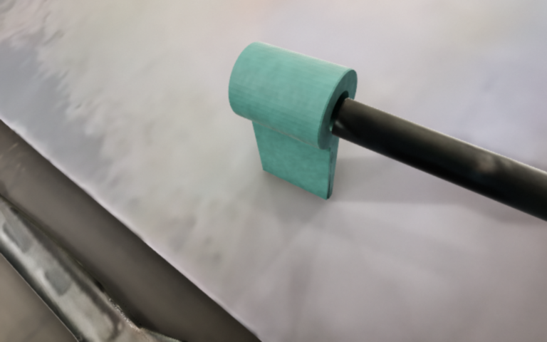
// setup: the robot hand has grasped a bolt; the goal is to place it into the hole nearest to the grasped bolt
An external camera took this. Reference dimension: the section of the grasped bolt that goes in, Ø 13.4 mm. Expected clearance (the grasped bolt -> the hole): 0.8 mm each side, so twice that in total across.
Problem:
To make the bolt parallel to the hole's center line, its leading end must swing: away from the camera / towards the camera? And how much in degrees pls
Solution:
away, 10°
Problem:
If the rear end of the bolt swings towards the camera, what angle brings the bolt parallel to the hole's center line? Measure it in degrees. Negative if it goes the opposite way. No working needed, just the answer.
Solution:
10
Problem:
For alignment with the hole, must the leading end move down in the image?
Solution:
no
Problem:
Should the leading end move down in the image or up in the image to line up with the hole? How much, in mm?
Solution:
up, 1.5 mm
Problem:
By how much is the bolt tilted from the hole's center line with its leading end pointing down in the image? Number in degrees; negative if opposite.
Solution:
-1
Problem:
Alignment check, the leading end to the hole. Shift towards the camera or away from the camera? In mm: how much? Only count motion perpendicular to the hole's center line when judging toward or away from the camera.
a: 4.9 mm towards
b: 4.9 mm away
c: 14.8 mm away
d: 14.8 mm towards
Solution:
b
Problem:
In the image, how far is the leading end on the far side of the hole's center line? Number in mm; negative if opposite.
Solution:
-4.9
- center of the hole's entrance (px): (339, 111)
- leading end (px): (338, 115)
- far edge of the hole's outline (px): (344, 113)
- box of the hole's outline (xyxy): [329, 90, 348, 131]
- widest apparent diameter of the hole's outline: 43 px
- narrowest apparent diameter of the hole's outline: 12 px
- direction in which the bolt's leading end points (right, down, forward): [-0.89, -0.40, 0.22]
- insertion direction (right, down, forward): [-0.83, -0.39, 0.39]
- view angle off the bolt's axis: 84°
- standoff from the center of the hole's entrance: 1.8 mm
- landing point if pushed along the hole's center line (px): (333, 114)
